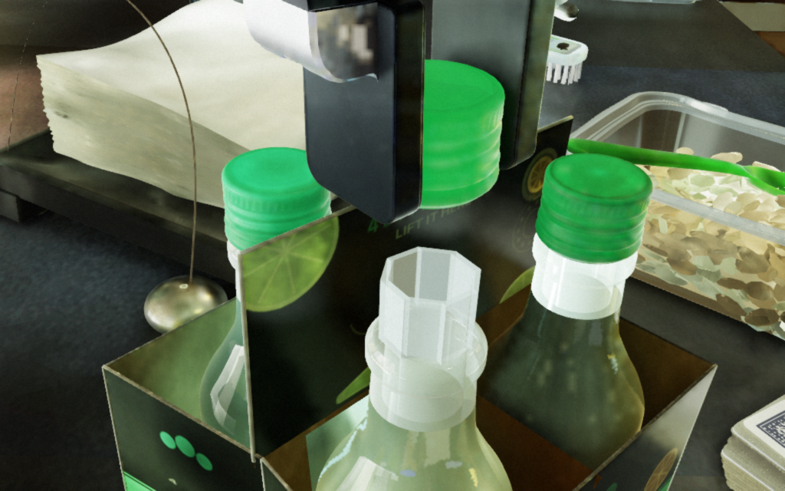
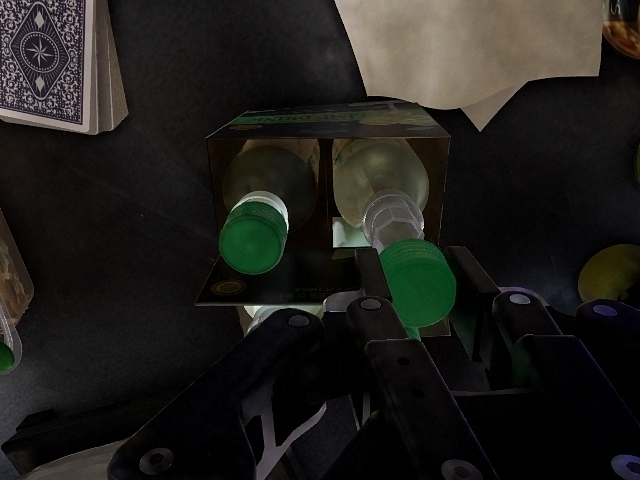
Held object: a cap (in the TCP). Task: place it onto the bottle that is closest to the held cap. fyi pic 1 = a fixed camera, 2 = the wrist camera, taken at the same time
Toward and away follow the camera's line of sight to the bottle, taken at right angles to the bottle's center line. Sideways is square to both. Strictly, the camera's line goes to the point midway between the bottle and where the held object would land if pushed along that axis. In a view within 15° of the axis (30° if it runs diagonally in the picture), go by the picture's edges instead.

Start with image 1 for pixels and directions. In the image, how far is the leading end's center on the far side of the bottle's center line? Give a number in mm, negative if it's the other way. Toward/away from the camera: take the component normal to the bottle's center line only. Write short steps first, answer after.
Image 1: leading end at x=426, y=176, bottle at x=431, y=274
Image 2: leading end at x=408, y=270, bottle at x=398, y=241
Let g be the gap along the axis, d the offset away from image 1's camera, and s the offset to the right in image 1
s ≈ -2.1 mm
In image 1 it looks 17.6 mm out along the axis: 0.82 g + 0.57 d = 17.6
In image 2 it looks 0.2 mm across the axis (right is positive): -0.92 d - 0.39 s = 0.2
Solving: g = 21.0 mm, d = 0.7 mm
Answer: 0.7
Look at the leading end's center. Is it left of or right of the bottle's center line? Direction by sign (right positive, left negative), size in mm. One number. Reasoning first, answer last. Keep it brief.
Leading end at x=426, y=176, bottle at x=431, y=274
Gap along the axis ≈ 20.9 mm
Pushed straight on, it lands at x=420, y=272
Its miss has a component of 10.5 px left
Scale that way ≈ 5.14 px/mm
Offset = 10.5 / 5.14 = 2.0 mm
Answer: -2.0
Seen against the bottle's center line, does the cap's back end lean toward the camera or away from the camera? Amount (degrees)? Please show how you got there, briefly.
If it were straight, the cap would be seen about 62° from end-on
It's seen about 61° from end-on
Its back end leans 62 - 61 = 1° toward the camera, so its leading end points away from the camera
Answer: 1 degree toward
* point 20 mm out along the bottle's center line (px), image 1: x=437, y=183
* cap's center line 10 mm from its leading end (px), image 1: x=429, y=126
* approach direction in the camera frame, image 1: [-0.03, 0.84, 0.54]
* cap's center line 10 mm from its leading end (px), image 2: x=414, y=283
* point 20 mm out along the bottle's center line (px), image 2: x=405, y=264
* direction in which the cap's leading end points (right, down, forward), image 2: [-0.01, -0.38, 0.92]
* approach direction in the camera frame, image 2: [0.01, -0.39, 0.92]
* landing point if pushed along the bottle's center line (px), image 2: x=400, y=246
